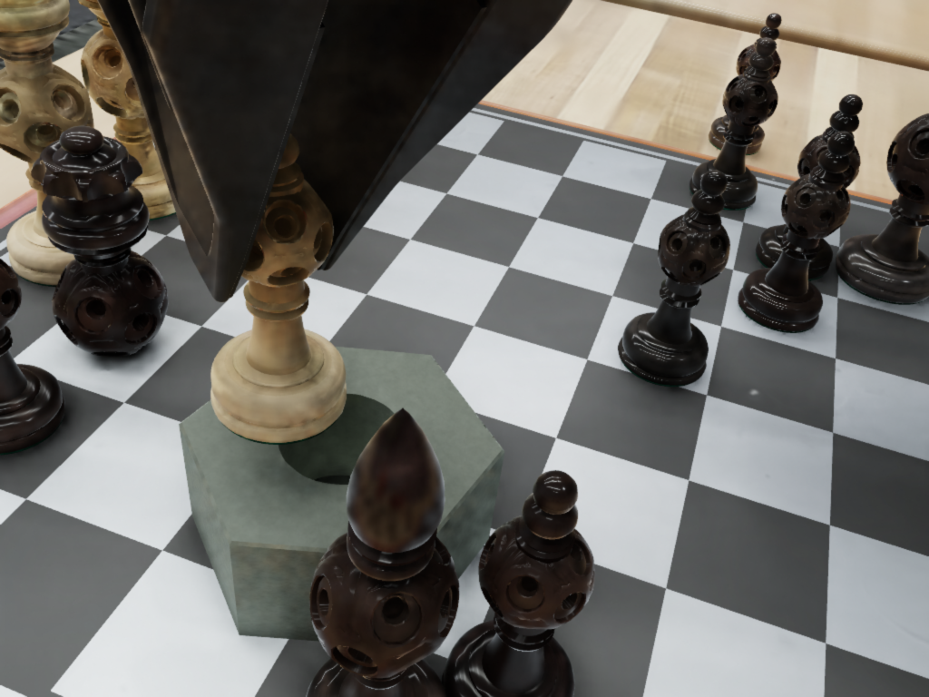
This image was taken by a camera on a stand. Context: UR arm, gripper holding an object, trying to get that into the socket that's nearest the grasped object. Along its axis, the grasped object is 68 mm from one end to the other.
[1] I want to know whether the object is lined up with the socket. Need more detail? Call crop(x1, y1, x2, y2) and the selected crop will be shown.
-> crop(80, 110, 560, 590)
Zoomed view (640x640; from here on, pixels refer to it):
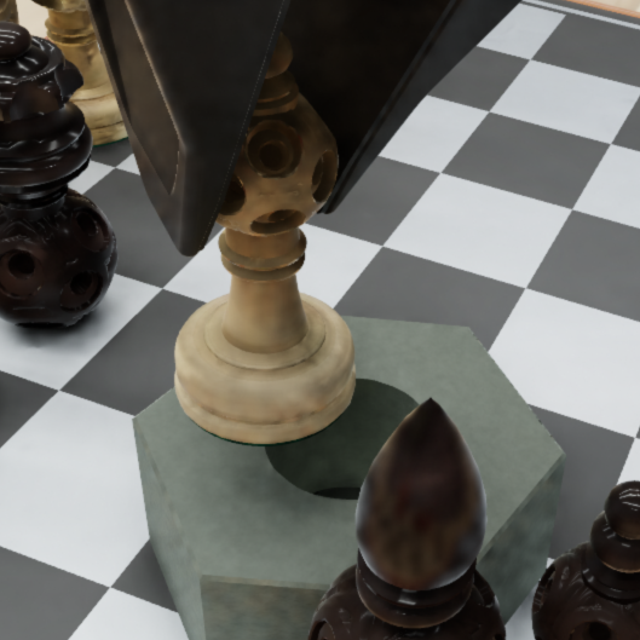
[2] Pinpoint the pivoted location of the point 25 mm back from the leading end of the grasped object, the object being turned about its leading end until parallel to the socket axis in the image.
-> (262, 261)
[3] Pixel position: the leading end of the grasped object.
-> (267, 385)
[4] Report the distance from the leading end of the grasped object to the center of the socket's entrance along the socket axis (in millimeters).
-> 15.9
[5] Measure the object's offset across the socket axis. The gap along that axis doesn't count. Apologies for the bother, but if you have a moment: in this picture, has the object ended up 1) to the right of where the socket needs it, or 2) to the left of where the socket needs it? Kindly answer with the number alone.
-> 2
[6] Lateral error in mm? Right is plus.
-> -13.7 mm
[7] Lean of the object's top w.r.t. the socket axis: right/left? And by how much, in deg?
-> 0 degrees
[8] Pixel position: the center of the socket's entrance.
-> (351, 435)
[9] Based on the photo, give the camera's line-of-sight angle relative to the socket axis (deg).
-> 45
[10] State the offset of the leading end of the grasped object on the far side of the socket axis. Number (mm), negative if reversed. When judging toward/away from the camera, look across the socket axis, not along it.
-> -4.1
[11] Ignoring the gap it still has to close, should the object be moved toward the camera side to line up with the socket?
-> No
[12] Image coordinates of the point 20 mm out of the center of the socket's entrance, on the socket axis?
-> (352, 348)
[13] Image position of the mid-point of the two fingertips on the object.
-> (235, 202)
